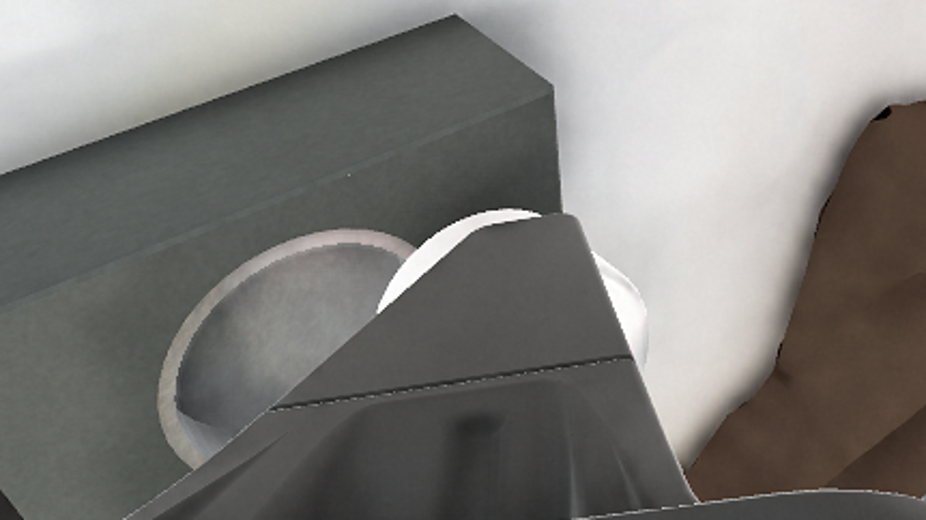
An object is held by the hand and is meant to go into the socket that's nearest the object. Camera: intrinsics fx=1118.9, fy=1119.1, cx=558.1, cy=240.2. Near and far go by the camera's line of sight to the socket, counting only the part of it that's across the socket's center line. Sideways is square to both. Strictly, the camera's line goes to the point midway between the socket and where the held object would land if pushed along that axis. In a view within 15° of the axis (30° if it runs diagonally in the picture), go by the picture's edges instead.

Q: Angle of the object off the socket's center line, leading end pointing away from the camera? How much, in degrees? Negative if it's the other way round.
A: 5
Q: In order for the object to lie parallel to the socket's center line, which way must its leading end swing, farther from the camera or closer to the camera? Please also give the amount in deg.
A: closer, 5°
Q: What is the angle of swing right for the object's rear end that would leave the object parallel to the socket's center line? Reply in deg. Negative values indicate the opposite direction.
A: 1
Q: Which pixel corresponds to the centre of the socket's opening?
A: (313, 363)
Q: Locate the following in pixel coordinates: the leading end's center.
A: (478, 311)
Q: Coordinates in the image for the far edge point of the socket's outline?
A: (376, 429)
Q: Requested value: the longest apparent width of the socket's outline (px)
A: 286 px
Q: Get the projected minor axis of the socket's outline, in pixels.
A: 198 px
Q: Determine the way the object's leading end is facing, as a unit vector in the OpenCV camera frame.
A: [-0.51, -0.45, 0.73]
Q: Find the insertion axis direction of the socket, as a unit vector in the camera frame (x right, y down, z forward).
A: [-0.56, -0.50, 0.67]
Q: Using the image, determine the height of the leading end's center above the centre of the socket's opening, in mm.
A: 10.0 mm
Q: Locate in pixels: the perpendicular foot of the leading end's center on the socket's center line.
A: (350, 413)
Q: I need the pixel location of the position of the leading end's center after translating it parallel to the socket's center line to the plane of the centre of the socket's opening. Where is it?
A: (437, 267)
